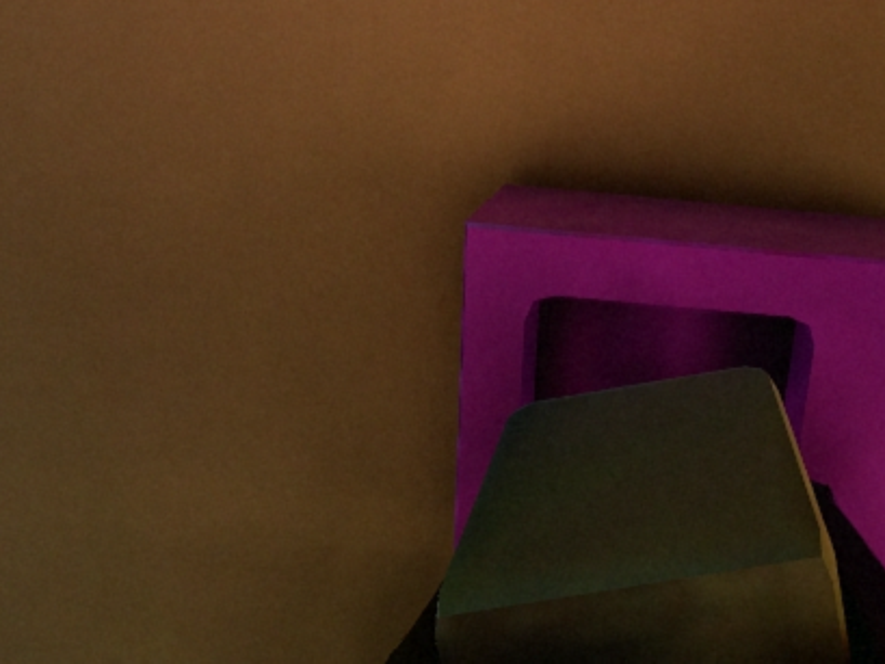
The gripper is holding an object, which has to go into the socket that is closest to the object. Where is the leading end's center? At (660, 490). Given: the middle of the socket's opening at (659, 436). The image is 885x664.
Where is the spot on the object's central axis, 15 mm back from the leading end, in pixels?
(661, 575)
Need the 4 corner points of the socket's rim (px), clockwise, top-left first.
(526, 292), (818, 319), (781, 568), (512, 545)
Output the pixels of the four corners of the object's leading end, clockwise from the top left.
(513, 400), (764, 357), (800, 575), (565, 612)
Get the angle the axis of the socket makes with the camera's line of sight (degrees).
37
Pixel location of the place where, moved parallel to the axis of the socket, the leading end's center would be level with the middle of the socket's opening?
(660, 473)
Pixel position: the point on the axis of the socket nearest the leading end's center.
(658, 452)
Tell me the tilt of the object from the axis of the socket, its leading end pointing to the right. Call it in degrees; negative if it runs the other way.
-1
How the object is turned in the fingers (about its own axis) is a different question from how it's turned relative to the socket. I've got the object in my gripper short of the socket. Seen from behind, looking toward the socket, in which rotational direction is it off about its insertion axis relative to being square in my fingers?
Counter-clockwise
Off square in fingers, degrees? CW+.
-9°
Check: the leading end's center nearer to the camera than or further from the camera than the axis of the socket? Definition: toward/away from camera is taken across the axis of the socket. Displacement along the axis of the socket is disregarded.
further
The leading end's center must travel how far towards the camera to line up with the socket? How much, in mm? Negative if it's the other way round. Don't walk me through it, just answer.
6.6
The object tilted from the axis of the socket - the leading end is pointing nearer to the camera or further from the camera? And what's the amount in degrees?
0 degrees
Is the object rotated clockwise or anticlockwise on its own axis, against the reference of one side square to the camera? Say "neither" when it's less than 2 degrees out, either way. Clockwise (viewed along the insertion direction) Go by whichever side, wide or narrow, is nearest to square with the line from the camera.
anticlockwise
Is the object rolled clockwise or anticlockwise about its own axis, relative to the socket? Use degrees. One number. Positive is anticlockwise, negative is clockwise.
16
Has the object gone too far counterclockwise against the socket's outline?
Yes
